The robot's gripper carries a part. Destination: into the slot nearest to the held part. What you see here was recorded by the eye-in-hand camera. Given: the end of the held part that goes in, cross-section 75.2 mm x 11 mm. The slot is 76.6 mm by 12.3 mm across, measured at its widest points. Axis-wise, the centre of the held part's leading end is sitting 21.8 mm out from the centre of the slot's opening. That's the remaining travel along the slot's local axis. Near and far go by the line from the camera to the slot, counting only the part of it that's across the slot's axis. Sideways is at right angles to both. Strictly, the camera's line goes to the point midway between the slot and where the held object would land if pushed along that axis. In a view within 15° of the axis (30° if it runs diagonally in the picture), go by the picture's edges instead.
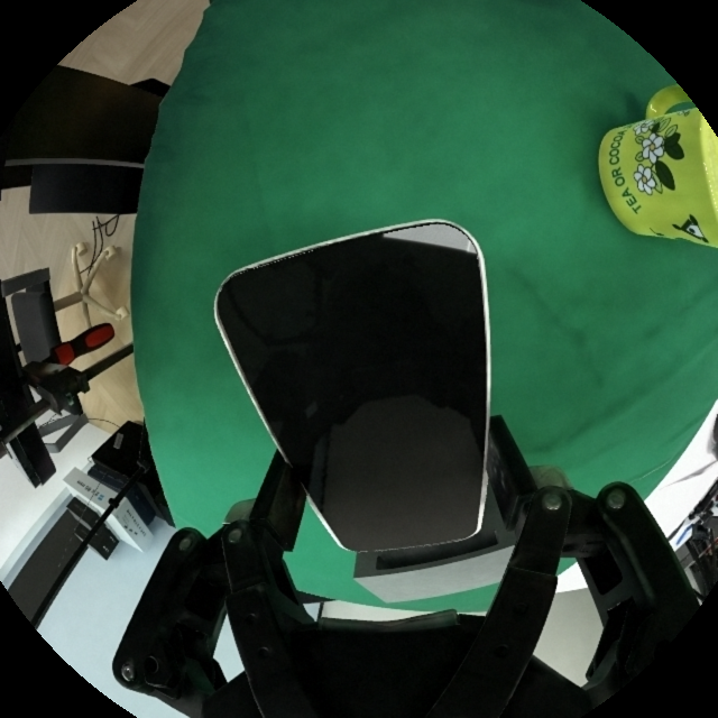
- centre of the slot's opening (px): (435, 552)
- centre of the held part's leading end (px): (410, 541)
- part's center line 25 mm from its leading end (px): (405, 520)
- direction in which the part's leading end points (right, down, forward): [0.23, 0.86, 0.45]
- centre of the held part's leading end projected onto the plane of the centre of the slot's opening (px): (422, 556)

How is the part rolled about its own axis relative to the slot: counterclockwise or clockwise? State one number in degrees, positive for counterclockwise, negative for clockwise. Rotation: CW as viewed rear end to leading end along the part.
2

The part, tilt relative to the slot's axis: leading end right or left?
left

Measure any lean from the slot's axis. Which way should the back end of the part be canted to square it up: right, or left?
It should be canted left.

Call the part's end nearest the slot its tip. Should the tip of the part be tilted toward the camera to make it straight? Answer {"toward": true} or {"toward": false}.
{"toward": true}

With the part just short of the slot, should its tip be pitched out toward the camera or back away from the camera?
Out toward the camera
